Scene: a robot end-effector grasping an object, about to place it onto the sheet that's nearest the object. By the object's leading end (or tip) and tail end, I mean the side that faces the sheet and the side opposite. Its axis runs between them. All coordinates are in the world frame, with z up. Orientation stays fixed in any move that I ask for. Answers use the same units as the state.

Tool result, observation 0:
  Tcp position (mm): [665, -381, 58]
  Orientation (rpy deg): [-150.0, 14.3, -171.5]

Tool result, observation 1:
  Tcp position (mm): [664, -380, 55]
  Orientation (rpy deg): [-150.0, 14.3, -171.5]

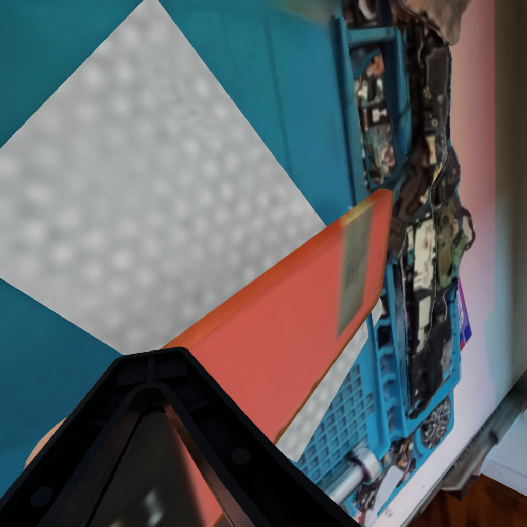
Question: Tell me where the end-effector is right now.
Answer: [664, -380, 55]
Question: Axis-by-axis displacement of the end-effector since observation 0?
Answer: [-1, 1, -3]
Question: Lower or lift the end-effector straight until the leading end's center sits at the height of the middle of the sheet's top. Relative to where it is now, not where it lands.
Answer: [0, 0, -31]
